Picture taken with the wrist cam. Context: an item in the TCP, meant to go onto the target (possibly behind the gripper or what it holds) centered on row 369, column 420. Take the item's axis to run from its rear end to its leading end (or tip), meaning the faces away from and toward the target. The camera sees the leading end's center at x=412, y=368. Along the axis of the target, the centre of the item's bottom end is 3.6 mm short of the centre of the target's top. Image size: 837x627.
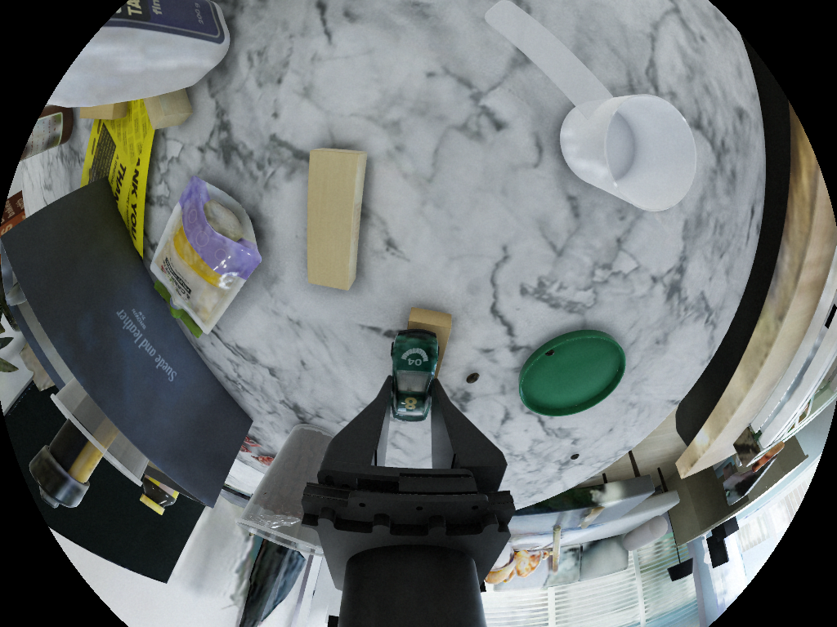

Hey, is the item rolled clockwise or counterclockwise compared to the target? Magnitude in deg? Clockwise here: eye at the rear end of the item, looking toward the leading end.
4 deg counterclockwise
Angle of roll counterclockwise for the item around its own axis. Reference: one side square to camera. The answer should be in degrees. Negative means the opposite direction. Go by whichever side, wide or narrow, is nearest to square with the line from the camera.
-3
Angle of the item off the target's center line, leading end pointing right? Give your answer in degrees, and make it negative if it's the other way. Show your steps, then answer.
Leading end at x=412, y=368
10 mm back along its center line: x=412, y=379
If it were straight, that would be at x=411, y=380
The difference has a component of 1.8 px right
At about 1.65 px/mm, that's 1.8 / 1.65 = 1.1 mm
Its rear end leans asin(1.1 / 10) = 6° that way, so its leading end points left
So: -6
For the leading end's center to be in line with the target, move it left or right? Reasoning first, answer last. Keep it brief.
Leading end at x=412, y=368, target at x=420, y=369
Gap along the axis ≈ 3.6 mm
Pushed straight on, it lands at x=413, y=364
Its miss has a component of 7.2 px left
Scale that way ≈ 1.55 px/mm
Offset = 7.2 / 1.55 = 4.6 mm
So: Right
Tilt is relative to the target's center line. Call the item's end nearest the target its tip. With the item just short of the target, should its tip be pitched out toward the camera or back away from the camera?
Out toward the camera
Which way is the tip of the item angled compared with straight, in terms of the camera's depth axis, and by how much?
Away from the camera, 3°
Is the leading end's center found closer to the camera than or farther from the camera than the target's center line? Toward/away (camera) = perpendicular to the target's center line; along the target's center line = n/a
Closer
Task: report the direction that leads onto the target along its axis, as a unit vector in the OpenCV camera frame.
[0.10, -0.56, 0.82]
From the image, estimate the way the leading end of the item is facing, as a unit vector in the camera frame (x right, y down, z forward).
[-0.01, -0.54, 0.84]
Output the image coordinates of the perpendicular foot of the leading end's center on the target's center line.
x=419, y=373
